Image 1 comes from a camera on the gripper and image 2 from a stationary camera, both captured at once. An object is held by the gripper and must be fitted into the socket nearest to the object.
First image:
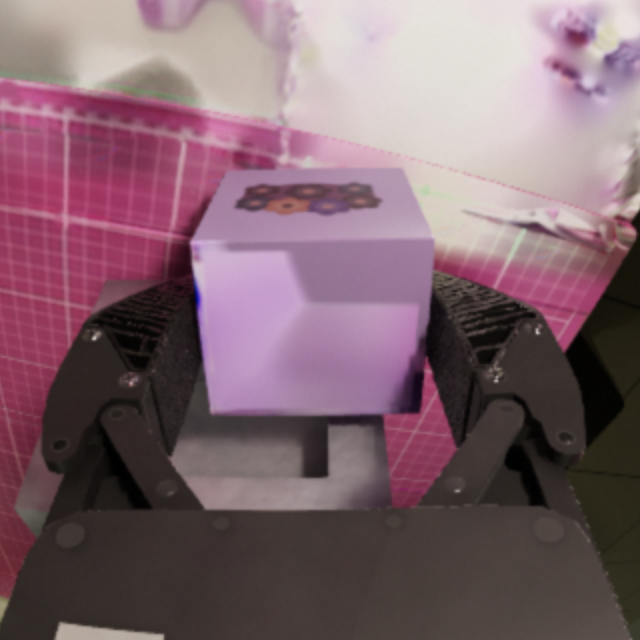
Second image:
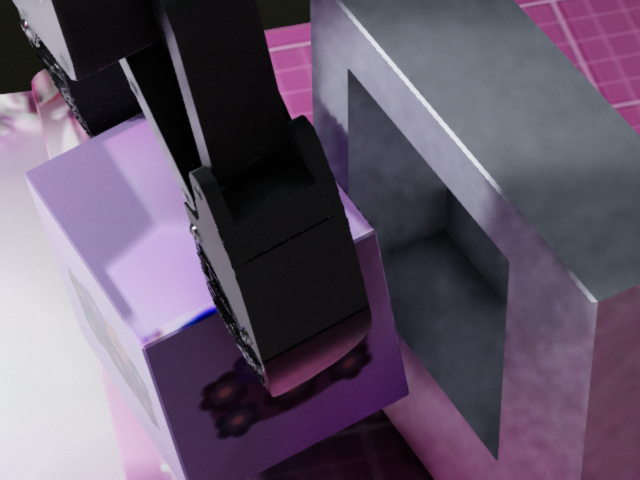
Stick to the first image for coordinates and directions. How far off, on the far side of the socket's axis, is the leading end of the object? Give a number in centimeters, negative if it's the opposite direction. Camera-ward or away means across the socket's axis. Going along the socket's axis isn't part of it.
0.72
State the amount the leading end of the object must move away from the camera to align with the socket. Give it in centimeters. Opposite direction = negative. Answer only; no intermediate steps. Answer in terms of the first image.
-0.72
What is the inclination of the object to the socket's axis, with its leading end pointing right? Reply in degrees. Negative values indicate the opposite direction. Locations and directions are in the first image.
-1
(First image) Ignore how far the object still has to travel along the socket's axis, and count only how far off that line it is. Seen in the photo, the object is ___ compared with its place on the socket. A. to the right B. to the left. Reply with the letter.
A
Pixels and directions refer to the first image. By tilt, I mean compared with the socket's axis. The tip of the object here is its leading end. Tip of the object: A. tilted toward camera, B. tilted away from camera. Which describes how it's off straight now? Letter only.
A
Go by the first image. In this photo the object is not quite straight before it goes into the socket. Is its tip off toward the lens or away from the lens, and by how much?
Toward the lens, 9°
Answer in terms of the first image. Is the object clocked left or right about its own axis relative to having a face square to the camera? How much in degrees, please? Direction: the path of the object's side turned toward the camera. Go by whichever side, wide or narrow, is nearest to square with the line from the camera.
1° left
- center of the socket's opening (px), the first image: (226, 397)
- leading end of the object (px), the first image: (315, 358)
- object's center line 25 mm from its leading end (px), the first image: (313, 298)
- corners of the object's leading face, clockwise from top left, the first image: (234, 314), (397, 311), (420, 414), (210, 418)
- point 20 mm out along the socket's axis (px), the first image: (219, 357)
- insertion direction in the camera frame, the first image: [-0.02, 0.79, 0.62]
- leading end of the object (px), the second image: (329, 226)
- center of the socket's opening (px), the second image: (423, 265)
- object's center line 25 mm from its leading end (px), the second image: (240, 273)
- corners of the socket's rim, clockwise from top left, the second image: (347, 66), (509, 261), (497, 462), (349, 268)
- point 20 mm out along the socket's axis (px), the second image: (348, 296)
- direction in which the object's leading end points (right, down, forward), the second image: [0.86, -0.46, 0.21]
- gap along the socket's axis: 0.78 cm
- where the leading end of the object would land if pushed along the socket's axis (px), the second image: (356, 215)
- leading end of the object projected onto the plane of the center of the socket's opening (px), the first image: (315, 373)
